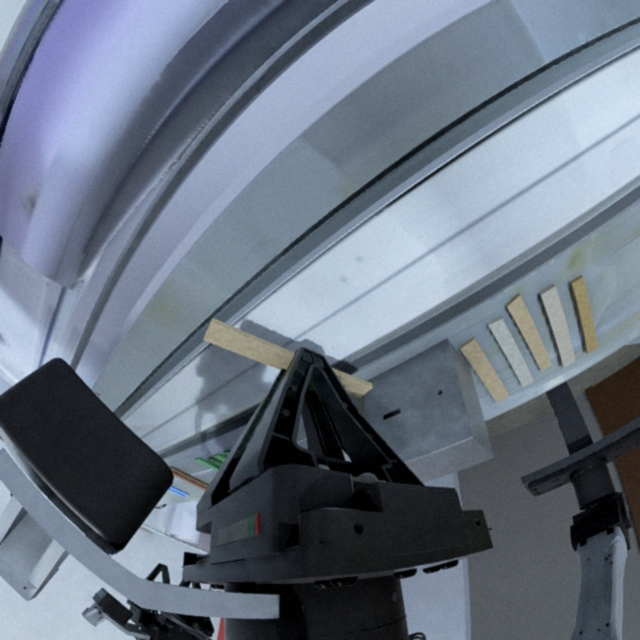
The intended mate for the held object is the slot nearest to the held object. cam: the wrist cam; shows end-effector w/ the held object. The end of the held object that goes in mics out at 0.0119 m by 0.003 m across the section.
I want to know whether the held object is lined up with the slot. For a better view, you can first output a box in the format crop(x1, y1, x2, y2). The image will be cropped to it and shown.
crop(330, 350, 440, 460)
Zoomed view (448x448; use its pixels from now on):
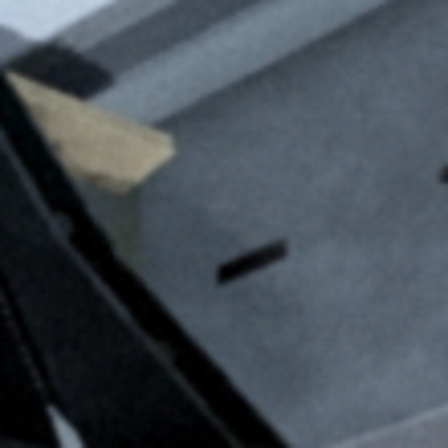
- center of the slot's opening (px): (251, 261)
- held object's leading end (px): (149, 166)
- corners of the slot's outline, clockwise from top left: (218, 266), (284, 237), (286, 257), (219, 285)
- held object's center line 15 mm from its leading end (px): (61, 135)
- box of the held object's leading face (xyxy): [121, 136, 178, 195]
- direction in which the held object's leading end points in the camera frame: [0.83, 0.38, 0.41]
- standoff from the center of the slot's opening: 35 mm
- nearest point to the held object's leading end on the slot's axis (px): (112, 155)
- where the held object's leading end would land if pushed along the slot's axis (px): (288, 274)
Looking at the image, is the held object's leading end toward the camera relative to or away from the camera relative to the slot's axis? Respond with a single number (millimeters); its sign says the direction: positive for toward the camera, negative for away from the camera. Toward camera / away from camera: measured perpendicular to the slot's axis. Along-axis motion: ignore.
8
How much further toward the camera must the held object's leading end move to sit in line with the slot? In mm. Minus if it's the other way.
-8
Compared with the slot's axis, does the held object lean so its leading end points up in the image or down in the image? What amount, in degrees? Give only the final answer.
up, 14.8 deg
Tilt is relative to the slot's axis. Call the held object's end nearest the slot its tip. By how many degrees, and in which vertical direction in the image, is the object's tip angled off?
14.8° up
